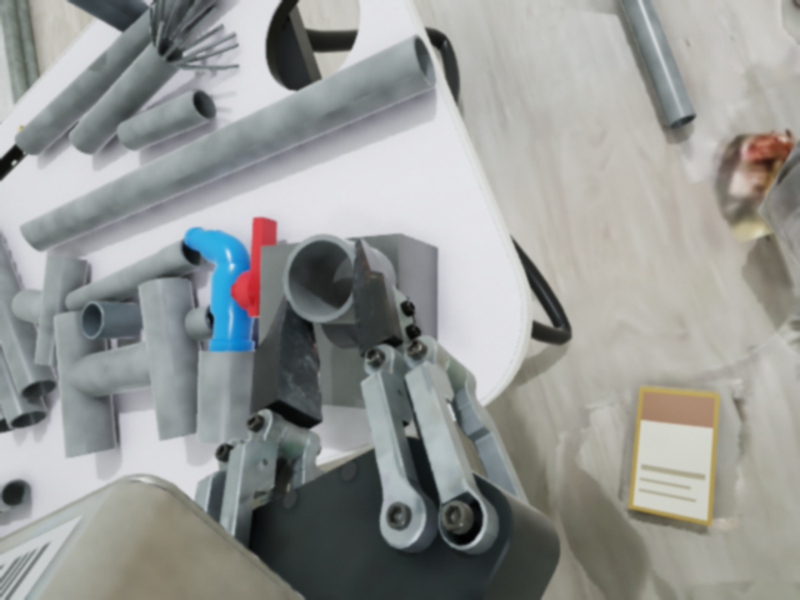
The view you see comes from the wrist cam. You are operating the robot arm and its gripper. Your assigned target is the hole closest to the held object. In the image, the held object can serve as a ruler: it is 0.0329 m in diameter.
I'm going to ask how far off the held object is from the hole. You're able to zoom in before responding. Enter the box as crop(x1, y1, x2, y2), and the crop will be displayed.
crop(290, 180, 490, 380)
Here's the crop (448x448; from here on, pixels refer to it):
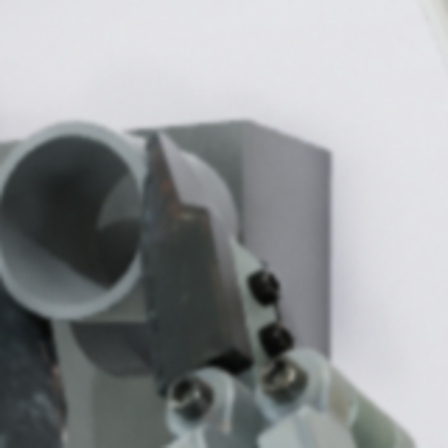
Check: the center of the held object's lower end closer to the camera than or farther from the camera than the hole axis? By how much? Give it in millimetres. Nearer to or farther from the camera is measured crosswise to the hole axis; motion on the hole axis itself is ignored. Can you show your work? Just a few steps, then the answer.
Leading end at [160, 235], hole at [132, 298]
Gap along the axis ≈ 11.9 mm
Pushed straight in, it lands at [191, 240]
Its miss has a component of 53.3 px closer to the camera
Scale that way ≈ 4.16 px/mm
Offset = 53.3 / 4.16 = 12.8 mm
Answer: 12.8 mm closer
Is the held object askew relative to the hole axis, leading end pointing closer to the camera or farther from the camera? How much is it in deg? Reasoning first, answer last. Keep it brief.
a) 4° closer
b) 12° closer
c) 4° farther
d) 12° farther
If it were straight, the held object would be seen about 32° from end-on
It's seen about 28° from end-on
Its rear end leans 32 - 28 = 4° closer to the camera, so its leading end points farther from the camera
Answer: c
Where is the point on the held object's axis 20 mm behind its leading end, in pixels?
[107, 226]
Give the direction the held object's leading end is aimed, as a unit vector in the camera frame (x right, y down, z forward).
[0.39, 0.05, 0.92]
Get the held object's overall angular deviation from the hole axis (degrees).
5
